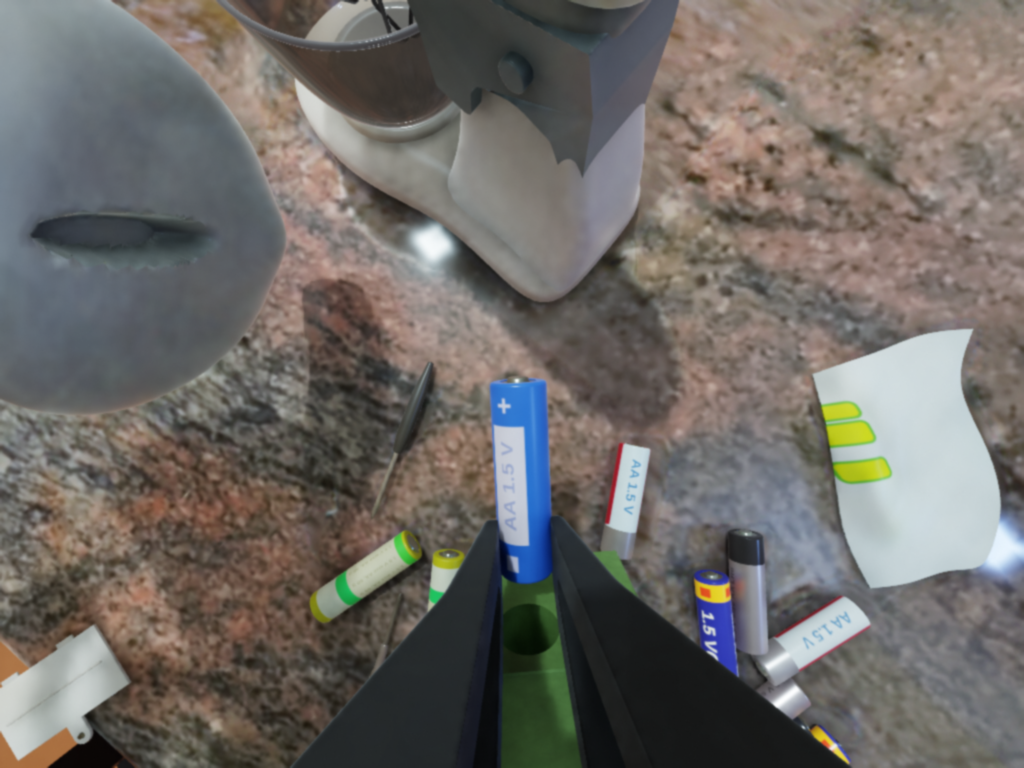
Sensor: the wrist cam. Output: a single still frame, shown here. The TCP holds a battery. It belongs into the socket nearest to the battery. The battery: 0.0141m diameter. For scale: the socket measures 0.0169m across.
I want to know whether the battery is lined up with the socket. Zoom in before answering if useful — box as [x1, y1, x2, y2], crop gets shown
[310, 310, 700, 700]
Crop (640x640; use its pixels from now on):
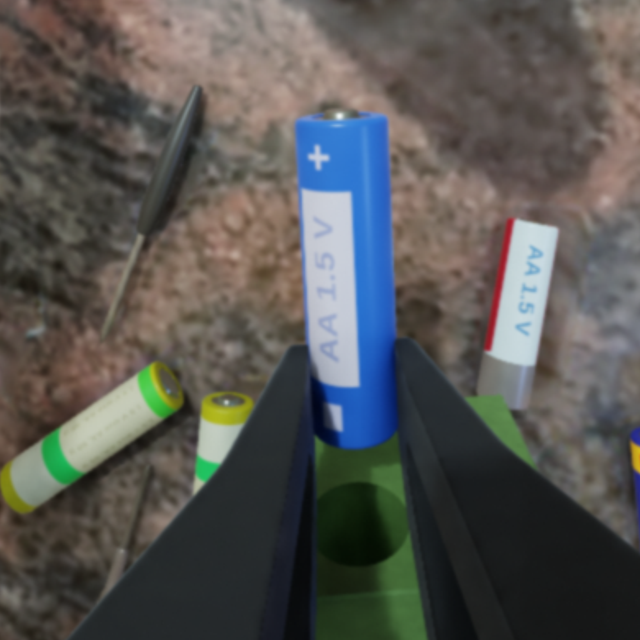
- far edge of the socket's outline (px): (356, 482)
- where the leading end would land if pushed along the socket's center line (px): (360, 523)
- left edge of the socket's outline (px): (307, 523)

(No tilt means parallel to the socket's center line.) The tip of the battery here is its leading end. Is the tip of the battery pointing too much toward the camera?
Yes
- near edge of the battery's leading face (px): (356, 453)
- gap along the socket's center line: 18.5 mm
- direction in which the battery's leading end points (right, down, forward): [0.05, 0.99, 0.11]
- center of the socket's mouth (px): (358, 521)
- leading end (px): (355, 426)
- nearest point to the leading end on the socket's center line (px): (353, 424)
